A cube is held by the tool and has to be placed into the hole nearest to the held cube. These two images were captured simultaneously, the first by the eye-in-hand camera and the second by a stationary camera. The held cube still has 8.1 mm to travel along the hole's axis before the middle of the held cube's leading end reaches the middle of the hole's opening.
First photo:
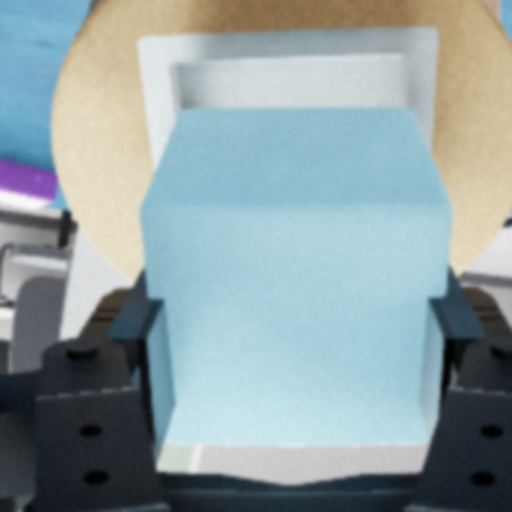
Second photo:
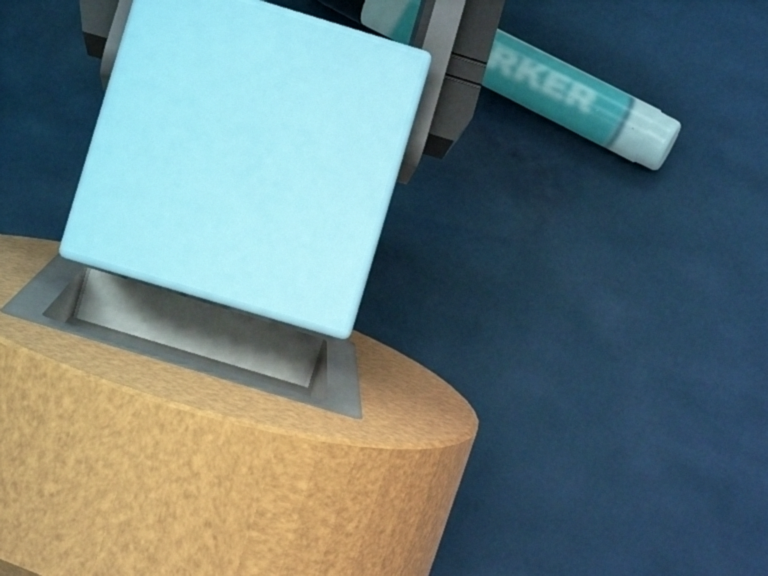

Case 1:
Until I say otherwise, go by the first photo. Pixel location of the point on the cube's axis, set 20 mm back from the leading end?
(297, 255)

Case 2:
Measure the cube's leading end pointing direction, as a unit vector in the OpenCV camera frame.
[0.02, -0.40, 0.91]

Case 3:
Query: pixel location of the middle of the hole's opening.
(292, 159)

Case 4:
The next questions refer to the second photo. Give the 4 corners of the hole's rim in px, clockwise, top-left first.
(84, 266), (326, 339), (327, 401), (40, 315)

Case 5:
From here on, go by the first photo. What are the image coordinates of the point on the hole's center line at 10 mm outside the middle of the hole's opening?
(292, 184)

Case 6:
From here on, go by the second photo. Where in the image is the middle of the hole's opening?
(196, 328)

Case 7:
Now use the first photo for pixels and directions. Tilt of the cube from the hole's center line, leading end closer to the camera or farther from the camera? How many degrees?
10.2° farther

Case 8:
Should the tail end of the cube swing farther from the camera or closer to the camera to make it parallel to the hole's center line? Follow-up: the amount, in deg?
10.2° farther

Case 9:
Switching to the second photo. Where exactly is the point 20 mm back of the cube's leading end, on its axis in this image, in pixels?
(241, 191)

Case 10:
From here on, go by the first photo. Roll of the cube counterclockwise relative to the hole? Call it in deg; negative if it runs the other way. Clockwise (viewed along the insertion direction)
-1.4

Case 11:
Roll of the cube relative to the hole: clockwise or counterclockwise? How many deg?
1.4° clockwise

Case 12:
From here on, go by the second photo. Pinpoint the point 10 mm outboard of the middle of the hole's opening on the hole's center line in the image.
(212, 278)

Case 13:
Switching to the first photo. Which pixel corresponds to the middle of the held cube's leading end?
(297, 212)

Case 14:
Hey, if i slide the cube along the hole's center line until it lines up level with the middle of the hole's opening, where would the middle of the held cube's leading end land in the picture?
(296, 192)

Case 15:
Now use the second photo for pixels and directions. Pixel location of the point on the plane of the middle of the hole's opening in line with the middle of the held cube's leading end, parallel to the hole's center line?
(196, 339)

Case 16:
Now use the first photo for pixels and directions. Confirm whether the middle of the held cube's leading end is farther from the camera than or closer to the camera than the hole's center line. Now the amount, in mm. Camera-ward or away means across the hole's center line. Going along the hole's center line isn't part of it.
8.9 mm farther

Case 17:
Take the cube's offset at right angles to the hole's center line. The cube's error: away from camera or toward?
Away from the camera.

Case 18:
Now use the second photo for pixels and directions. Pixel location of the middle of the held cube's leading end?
(209, 297)

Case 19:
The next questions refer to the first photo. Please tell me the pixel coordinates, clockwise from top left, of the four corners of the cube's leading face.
(179, 107), (413, 105), (402, 306), (193, 307)

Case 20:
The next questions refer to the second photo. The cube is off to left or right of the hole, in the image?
Right
